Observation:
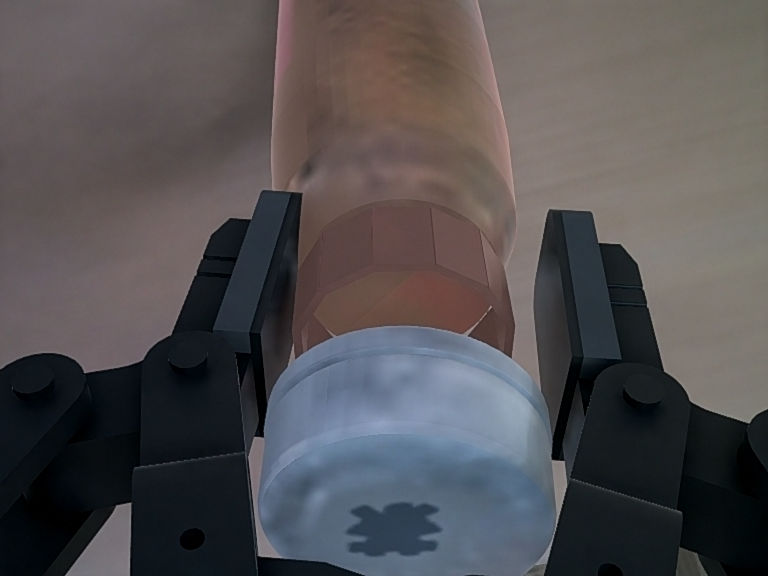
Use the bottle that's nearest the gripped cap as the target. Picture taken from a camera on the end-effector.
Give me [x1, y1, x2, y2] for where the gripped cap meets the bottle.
[200, 150, 590, 540]
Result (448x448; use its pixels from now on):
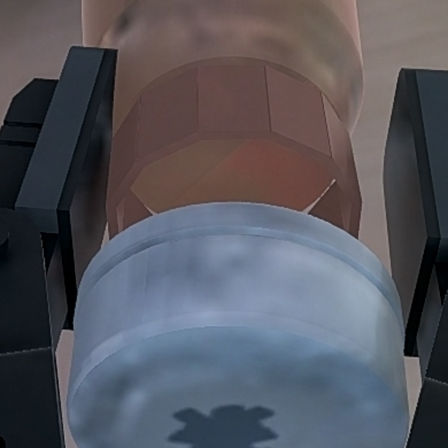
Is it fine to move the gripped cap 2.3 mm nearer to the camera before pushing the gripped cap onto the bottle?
No. Tilt the gripped cap's tail end 3° to the right, pivoting on its leading end. Then make that move, and guide it straight on.
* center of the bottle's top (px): (234,229)
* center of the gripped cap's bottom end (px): (238,317)
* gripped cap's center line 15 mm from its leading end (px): (233,418)
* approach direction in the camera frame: [0.00, -0.65, 0.76]
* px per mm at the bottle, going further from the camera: 5.3
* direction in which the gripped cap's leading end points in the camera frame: [0.06, -0.65, 0.76]
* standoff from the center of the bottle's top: 13.7 mm
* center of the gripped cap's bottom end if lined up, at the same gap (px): (236,306)
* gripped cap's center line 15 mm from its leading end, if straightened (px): (241,418)
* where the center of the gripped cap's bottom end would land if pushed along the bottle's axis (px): (235,240)
